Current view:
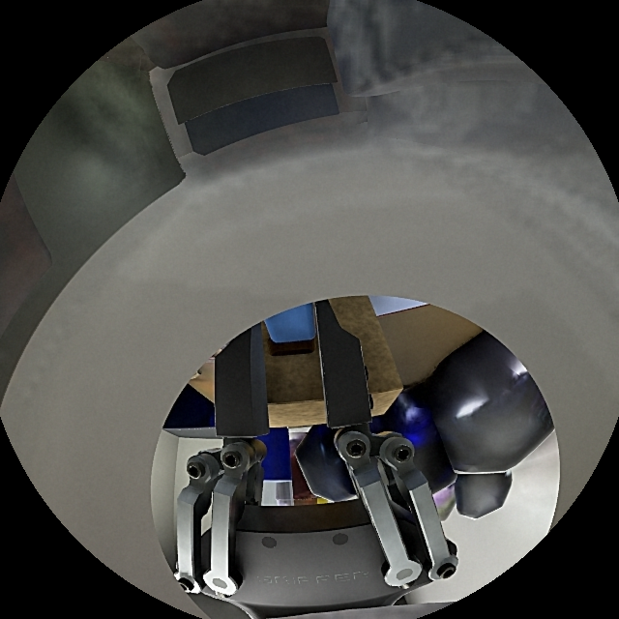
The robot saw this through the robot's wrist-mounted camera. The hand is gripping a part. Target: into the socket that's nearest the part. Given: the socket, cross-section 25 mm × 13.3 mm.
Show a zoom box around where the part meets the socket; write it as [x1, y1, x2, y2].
[240, 260, 340, 360]
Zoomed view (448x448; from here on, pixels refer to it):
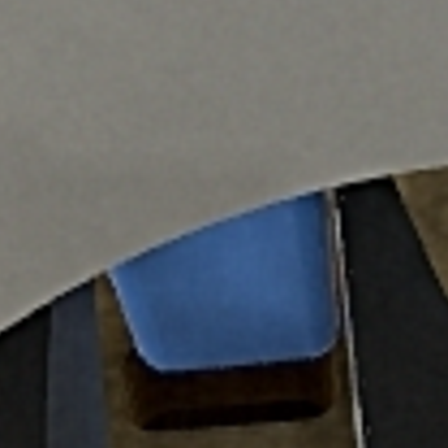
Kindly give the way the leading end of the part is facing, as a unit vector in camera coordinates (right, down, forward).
[0.08, 0.66, 0.75]
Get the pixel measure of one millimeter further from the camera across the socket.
7.0
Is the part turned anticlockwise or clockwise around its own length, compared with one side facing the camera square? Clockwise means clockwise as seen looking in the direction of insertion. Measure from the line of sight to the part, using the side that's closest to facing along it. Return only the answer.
Clockwise
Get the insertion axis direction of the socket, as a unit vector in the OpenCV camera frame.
[0.01, 0.71, 0.70]
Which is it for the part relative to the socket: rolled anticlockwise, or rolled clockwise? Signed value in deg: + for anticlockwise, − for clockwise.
-1
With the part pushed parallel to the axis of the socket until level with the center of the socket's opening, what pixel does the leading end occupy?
(243, 345)
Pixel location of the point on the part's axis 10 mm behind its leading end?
(230, 283)
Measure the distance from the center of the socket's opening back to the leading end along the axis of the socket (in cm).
0.16
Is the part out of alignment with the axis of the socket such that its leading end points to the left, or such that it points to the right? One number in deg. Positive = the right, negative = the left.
4
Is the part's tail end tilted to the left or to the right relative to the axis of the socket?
Left
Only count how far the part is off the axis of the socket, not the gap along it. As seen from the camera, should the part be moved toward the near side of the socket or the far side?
near
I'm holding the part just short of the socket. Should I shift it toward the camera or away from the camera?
I should shift it toward the camera.
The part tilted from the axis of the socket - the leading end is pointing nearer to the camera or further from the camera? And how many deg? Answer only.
3° further
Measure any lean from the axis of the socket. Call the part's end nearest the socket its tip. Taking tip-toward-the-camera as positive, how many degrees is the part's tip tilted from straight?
-3 degrees
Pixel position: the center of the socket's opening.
(228, 377)
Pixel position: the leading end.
(242, 337)
